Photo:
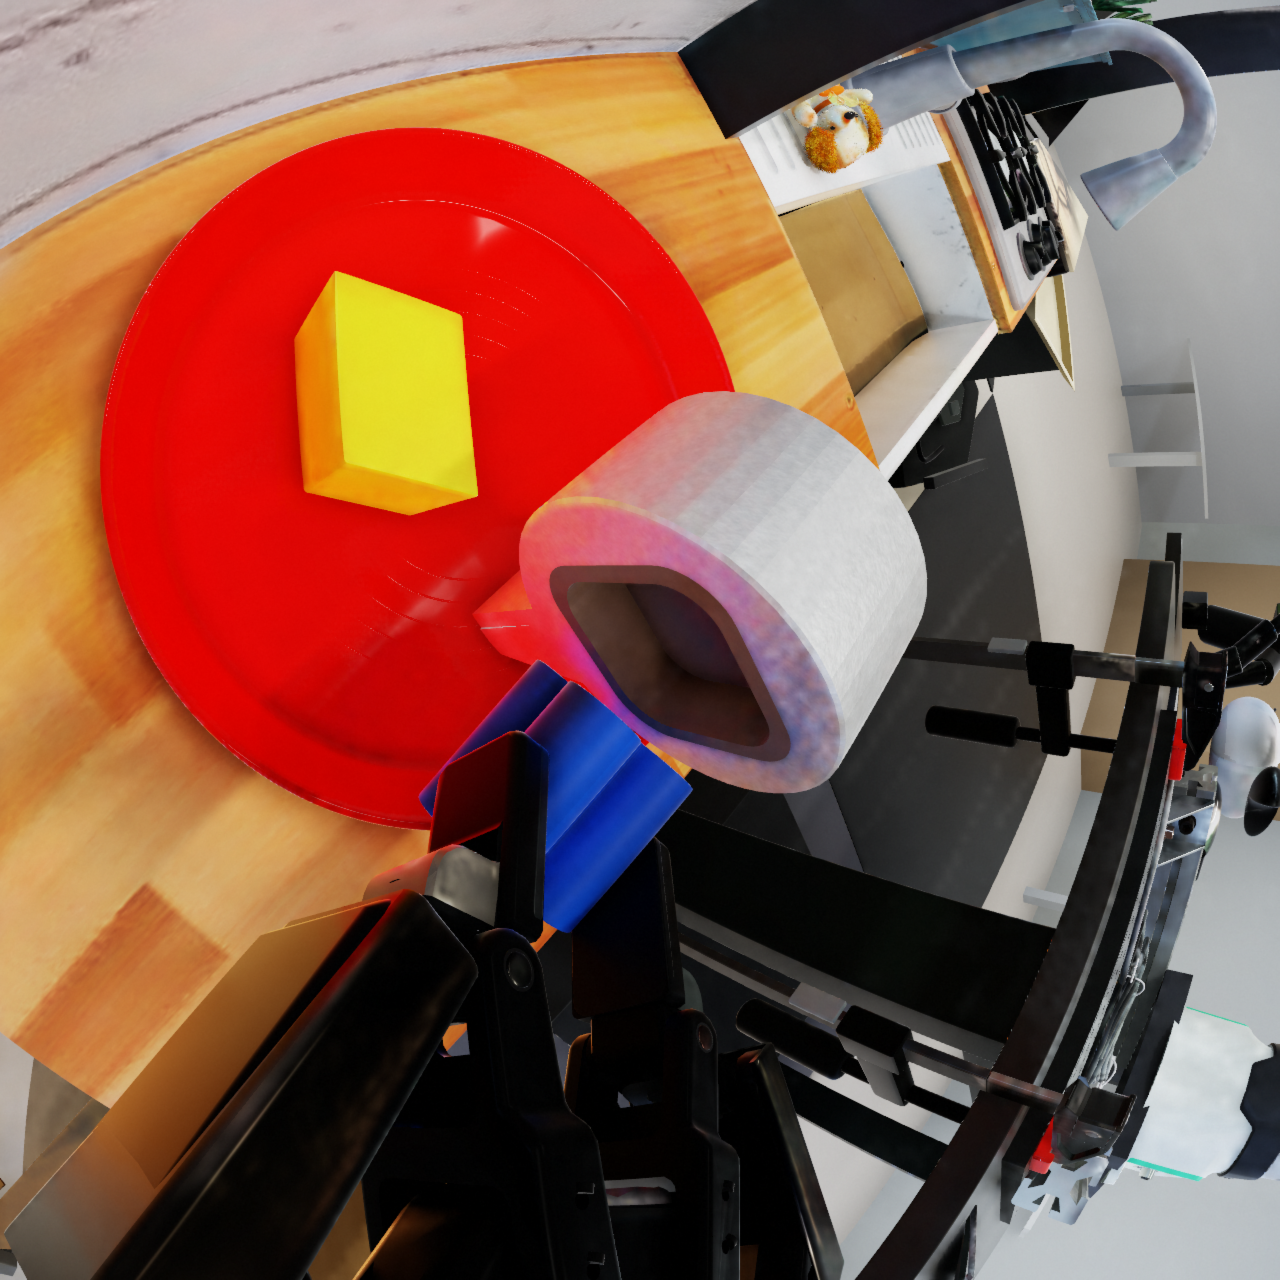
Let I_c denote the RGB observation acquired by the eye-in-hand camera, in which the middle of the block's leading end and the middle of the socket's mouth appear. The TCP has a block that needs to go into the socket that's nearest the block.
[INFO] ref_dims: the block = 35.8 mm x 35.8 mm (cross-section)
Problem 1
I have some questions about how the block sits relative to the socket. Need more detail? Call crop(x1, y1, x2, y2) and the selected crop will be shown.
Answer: crop(370, 470, 780, 880)
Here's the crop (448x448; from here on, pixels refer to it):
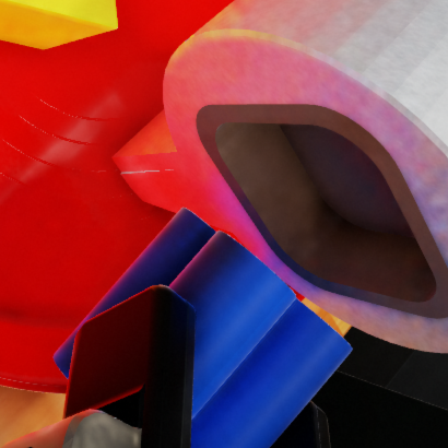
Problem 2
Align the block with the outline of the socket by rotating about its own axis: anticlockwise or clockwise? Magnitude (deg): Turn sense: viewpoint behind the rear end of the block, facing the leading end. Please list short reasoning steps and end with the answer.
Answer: Across its leading end, its midline runs from x=204, y=219 to x=319, y=327
Matched to the socket, that would run from x=207, y=220 to x=316, y=325
So it's rolled about 4° anticlockwise
=> 4° clockwise
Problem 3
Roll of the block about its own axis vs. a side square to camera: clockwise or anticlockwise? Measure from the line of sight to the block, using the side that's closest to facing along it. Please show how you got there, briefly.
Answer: Across its leading end, its midline runs from x=204, y=219 to x=319, y=327
Square to the camera, that would run from x=195, y=216 to x=336, y=337
So it's rolled about 33° clockwise
=> clockwise
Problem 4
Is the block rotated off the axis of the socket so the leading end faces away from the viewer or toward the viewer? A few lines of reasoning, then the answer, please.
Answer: If it were straight, the block would be seen about 70° from end-on
It's seen about 86° from end-on
Its rear end leans 86 - 70 = 16° away from the viewer, so its leading end points toward the viewer
=> toward
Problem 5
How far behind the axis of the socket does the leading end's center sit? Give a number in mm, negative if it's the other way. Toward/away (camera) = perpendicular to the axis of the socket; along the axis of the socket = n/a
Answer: +21.0
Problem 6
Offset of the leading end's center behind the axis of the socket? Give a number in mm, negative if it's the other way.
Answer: +21.0
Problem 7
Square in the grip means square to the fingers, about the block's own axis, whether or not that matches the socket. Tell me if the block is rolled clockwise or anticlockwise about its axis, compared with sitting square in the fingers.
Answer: anticlockwise
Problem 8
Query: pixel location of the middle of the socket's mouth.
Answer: x=321, y=214
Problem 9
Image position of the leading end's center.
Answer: x=265, y=277
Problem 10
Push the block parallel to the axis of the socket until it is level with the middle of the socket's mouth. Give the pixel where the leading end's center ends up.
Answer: x=288, y=250
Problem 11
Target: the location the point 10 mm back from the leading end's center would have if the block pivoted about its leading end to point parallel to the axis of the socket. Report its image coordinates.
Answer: x=232, y=315
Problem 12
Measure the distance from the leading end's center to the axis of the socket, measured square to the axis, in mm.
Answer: 21.0
